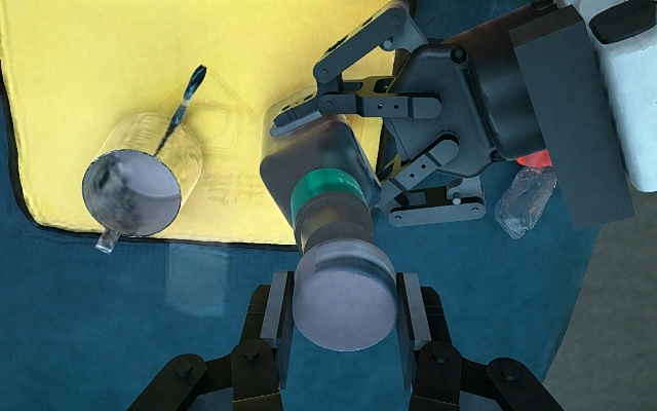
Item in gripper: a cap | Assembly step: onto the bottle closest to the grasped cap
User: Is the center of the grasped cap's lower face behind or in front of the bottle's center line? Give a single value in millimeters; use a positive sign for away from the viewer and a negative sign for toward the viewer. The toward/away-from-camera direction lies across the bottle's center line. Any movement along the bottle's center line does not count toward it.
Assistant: -0.7
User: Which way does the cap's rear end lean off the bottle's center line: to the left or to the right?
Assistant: Left
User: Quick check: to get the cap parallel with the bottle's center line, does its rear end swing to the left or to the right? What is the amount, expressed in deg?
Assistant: 7.9° right
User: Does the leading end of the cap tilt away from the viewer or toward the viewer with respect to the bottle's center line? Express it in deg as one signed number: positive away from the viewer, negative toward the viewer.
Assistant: -2.9
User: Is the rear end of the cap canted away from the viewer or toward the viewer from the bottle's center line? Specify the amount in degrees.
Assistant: 2.9° away
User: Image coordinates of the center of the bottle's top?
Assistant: (340, 254)
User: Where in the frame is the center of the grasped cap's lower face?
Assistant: (345, 279)
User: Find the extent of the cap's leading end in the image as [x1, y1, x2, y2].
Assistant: [295, 237, 395, 317]
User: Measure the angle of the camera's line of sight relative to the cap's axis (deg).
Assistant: 37.4
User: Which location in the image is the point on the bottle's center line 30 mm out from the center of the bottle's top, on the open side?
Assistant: (349, 294)
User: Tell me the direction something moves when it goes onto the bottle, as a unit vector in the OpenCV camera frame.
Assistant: [-0.09, -0.42, 0.90]
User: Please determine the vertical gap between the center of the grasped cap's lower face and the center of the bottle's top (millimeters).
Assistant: 20.5
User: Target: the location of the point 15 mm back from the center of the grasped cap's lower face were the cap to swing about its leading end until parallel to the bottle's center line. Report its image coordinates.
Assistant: (350, 301)
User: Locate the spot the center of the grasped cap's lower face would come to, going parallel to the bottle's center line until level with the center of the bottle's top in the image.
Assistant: (339, 253)
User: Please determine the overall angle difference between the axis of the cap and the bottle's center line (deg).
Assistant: 8.4
